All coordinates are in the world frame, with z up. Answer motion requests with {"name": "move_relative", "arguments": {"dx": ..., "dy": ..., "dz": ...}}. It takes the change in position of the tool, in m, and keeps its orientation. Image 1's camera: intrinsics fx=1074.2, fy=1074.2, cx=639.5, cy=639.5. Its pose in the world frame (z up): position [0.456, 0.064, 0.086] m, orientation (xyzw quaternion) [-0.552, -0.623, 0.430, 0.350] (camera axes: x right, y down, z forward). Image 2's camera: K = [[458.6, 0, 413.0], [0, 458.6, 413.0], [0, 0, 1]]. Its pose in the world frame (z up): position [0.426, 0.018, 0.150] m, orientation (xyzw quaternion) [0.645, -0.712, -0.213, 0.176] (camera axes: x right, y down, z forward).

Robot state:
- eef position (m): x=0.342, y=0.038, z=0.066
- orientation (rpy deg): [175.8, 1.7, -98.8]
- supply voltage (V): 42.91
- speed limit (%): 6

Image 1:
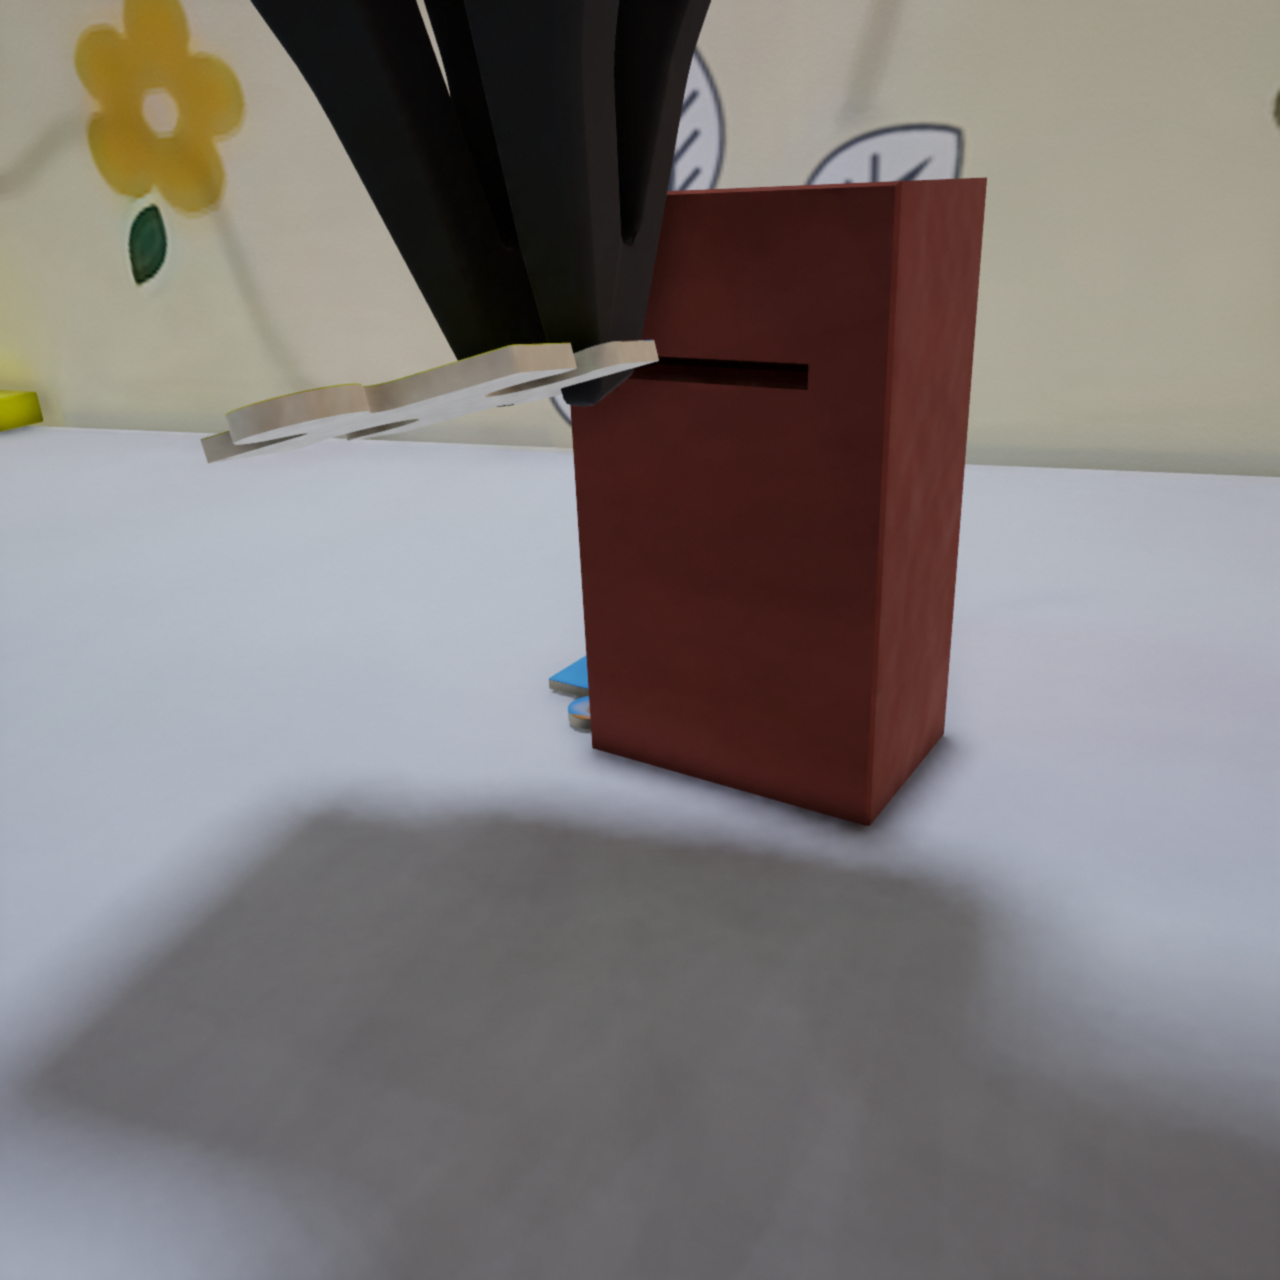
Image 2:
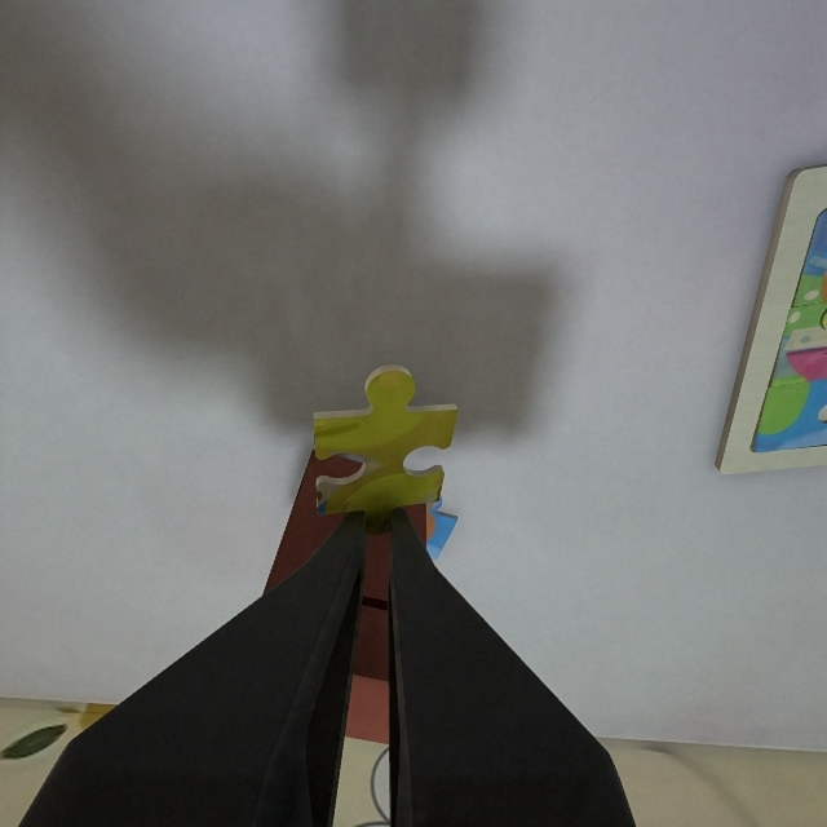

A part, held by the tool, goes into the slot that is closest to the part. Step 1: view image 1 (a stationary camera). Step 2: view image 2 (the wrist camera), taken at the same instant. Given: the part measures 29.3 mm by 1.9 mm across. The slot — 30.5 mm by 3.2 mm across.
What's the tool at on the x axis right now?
0.342
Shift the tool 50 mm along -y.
{"name": "move_relative", "arguments": {"dx": 0.000, "dy": -0.050, "dz": 0.000}}
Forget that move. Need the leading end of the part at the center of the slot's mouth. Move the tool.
{"name": "move_relative", "arguments": {"dx": -0.031, "dy": 0.012, "dz": -0.004}}
